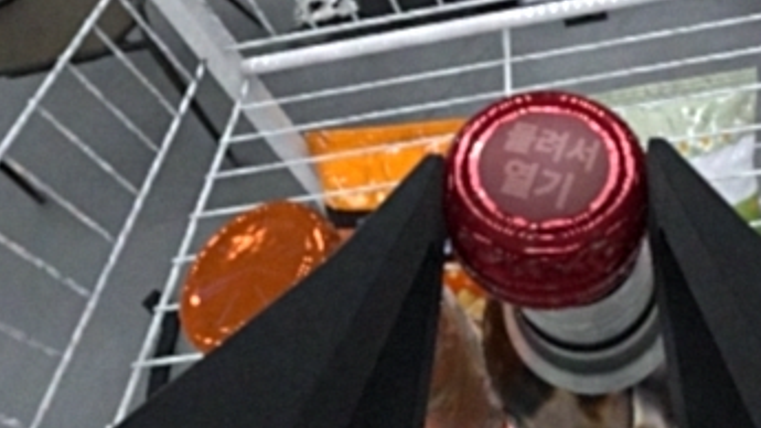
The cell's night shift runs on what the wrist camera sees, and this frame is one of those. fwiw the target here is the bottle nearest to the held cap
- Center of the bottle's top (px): (573, 239)
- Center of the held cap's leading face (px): (546, 214)
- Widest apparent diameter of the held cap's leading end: 199 px
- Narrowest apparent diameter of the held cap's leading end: 176 px
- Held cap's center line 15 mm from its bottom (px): (543, 165)
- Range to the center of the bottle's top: 14.8 cm
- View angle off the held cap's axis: 33°
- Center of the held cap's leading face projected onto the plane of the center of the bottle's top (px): (565, 264)
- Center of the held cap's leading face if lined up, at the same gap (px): (556, 188)

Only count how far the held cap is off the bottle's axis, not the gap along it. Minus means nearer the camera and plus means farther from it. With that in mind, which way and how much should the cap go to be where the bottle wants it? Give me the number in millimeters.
+5 mm

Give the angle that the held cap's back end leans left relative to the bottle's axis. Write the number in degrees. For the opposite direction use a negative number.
-9
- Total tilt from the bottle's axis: 10°
